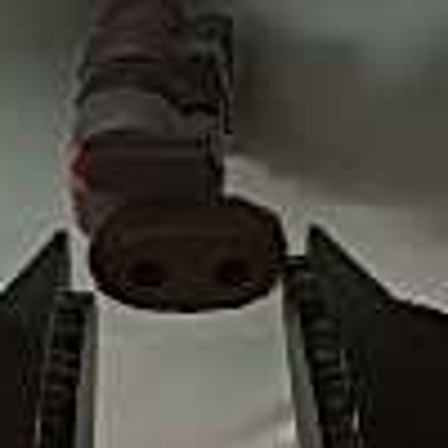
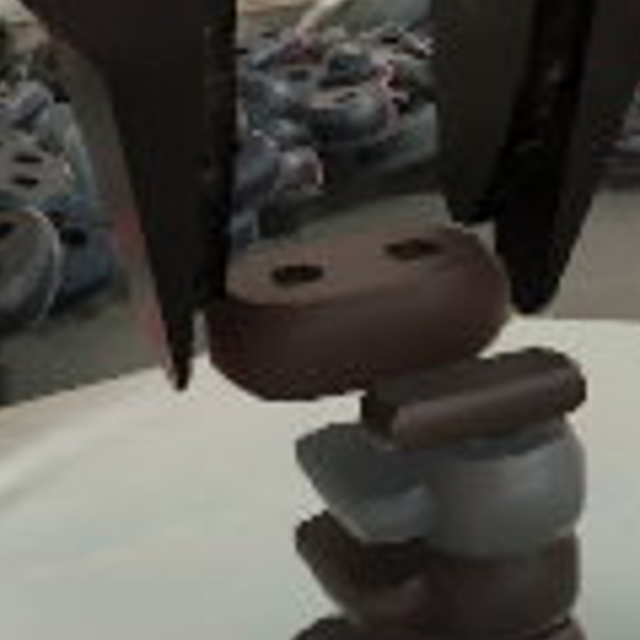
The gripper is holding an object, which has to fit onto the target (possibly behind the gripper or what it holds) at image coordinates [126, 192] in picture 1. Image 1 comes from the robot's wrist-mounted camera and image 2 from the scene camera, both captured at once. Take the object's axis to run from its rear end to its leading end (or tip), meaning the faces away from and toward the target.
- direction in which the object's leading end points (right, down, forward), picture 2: [0.07, 0.96, 0.28]
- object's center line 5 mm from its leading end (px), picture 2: (356, 291)
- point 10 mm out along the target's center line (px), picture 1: (125, 249)
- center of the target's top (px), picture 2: (466, 407)
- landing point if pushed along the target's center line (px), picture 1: (186, 206)
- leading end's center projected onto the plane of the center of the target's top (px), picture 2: (367, 417)
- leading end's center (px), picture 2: (362, 357)
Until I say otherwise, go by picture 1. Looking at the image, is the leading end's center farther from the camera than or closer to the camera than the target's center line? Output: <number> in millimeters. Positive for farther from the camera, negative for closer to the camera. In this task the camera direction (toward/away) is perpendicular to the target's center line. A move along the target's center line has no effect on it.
2.2
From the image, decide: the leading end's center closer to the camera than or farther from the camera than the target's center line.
farther
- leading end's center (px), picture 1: (187, 232)
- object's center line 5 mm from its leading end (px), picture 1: (188, 261)
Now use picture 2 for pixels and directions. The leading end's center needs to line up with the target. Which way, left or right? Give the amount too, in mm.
right, 7.2 mm
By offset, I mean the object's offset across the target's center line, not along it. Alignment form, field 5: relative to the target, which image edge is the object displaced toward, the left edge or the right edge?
Left edge
